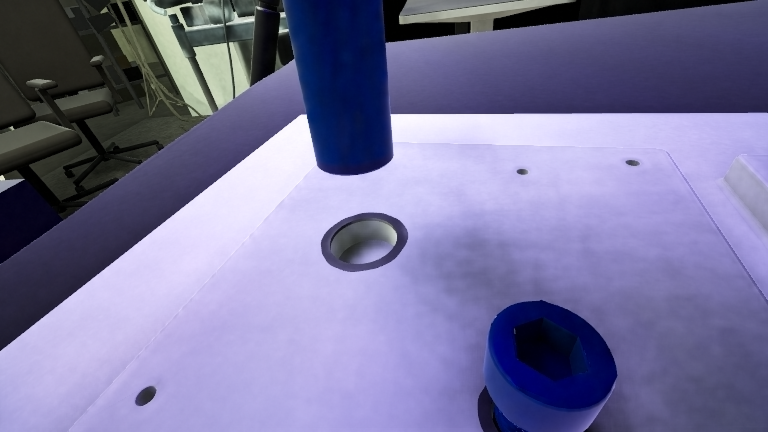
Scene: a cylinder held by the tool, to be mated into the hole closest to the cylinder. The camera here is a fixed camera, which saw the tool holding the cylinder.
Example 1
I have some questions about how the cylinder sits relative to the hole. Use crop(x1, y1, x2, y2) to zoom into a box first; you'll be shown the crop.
crop(190, 10, 580, 400)
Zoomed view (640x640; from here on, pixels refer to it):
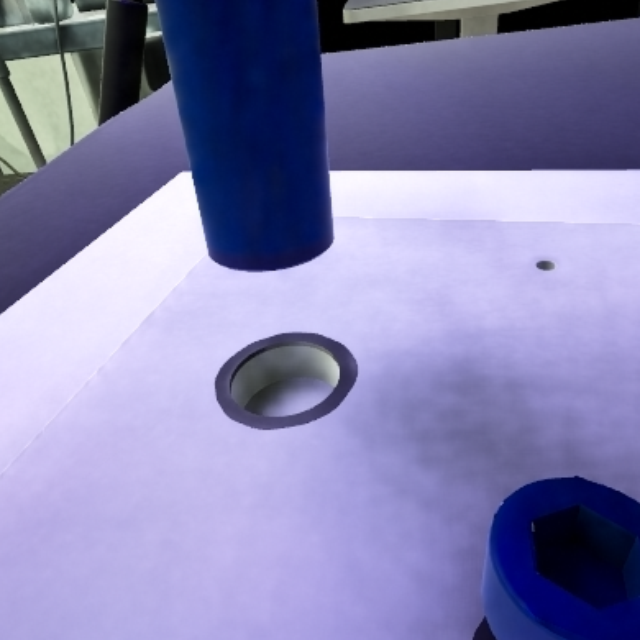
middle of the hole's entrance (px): (284, 376)
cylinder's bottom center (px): (271, 246)
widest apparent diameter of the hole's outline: 111 px
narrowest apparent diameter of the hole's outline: 73 px
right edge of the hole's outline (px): (338, 364)
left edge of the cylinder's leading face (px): (208, 255)
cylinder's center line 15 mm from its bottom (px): (254, 121)
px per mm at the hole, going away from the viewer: 4.2
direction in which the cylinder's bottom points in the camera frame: [0.09, 0.84, 0.54]
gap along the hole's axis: 22.5 mm

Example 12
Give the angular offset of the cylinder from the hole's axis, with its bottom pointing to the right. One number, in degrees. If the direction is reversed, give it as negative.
-3

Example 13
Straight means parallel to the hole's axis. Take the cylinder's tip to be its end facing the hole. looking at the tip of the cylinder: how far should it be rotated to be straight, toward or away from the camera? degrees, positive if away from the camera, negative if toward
+5°

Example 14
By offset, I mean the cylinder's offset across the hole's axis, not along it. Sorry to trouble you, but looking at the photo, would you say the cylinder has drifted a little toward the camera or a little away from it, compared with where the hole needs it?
toward

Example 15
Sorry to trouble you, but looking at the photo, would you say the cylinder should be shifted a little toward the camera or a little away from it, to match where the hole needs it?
away

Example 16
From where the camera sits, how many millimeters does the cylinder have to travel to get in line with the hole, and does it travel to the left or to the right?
2.1 mm, to the left

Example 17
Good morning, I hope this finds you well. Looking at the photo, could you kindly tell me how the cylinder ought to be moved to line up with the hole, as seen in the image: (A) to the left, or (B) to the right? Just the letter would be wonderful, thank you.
A
